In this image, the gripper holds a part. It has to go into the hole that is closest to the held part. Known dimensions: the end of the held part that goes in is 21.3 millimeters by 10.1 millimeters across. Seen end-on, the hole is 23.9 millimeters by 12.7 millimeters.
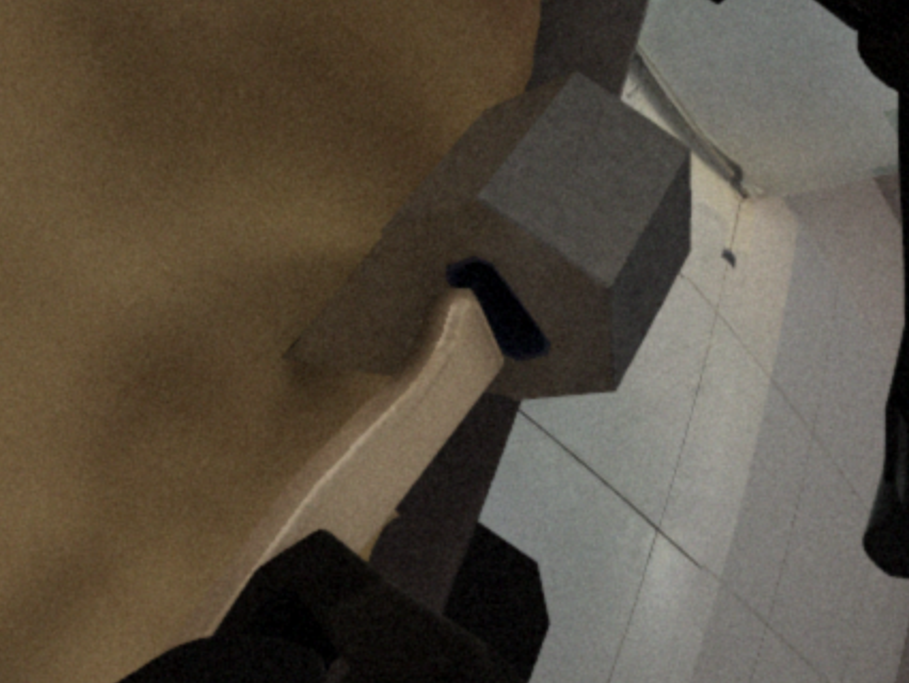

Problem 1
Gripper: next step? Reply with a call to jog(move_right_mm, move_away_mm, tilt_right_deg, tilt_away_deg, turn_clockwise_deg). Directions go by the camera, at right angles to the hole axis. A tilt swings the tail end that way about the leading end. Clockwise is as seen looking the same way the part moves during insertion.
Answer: jog(2.0, 0.1, 4, -2, -17)
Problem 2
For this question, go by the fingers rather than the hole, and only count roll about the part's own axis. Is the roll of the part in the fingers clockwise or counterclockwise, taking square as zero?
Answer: clockwise
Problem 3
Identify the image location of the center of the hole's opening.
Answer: (498, 310)
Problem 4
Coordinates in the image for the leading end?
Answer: (477, 322)
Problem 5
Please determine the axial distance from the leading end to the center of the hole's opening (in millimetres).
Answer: 5.4
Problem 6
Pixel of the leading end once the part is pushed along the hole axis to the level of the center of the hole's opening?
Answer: (489, 304)
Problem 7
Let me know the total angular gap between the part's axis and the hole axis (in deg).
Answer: 4
